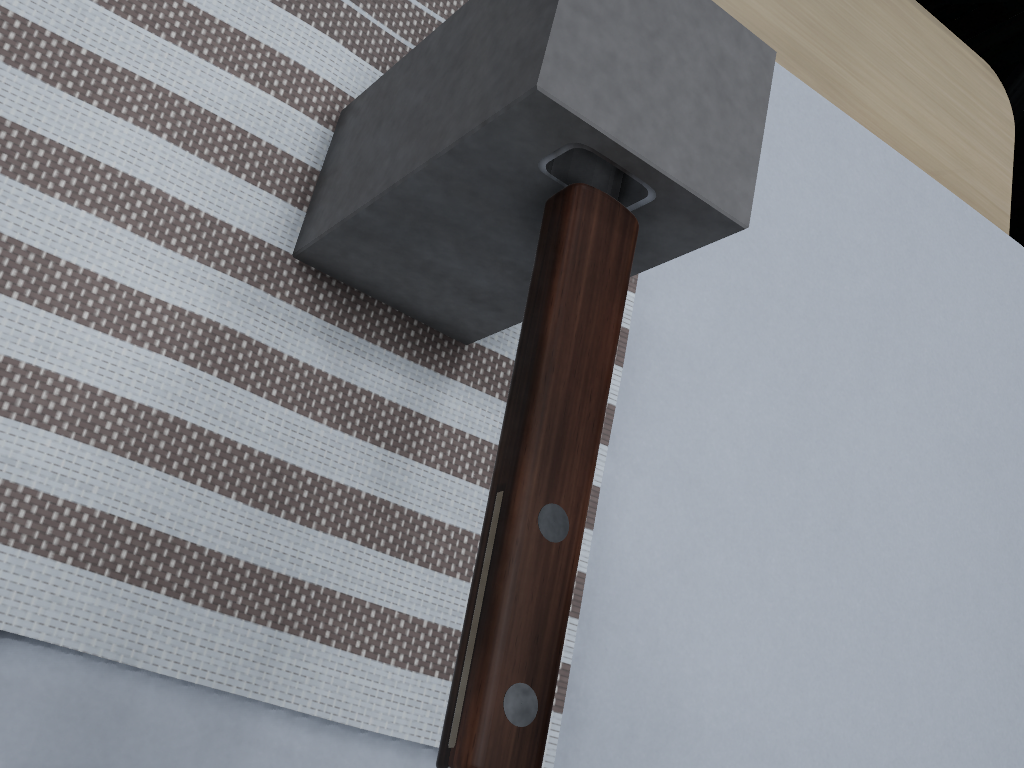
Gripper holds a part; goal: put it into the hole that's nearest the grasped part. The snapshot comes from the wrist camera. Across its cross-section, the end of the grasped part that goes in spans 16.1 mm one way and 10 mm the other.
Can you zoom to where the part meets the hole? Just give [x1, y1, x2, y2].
[390, 0, 880, 490]
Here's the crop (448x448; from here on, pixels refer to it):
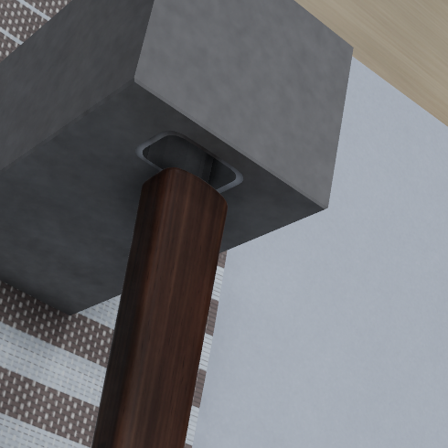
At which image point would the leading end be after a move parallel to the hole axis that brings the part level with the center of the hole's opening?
[190, 172]
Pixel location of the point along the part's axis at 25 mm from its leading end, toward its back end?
[166, 297]
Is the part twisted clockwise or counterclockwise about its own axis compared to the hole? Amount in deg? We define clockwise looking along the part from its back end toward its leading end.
0°
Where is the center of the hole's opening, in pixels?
[189, 164]
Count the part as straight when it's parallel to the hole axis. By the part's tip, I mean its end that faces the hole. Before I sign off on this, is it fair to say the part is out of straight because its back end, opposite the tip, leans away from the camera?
No
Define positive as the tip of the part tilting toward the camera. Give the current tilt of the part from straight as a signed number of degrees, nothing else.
-4
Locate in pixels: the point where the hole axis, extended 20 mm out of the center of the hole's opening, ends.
[169, 254]
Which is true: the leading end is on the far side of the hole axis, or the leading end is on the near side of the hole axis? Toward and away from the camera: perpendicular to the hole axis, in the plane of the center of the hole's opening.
Far side
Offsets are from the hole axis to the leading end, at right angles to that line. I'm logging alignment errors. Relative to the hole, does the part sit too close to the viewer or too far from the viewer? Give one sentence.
It sits too far from the viewer.
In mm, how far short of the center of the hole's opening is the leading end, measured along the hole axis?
3 mm
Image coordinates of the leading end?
[187, 186]
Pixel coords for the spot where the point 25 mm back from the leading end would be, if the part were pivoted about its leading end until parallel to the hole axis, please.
[161, 300]
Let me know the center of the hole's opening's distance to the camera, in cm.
19.7 cm
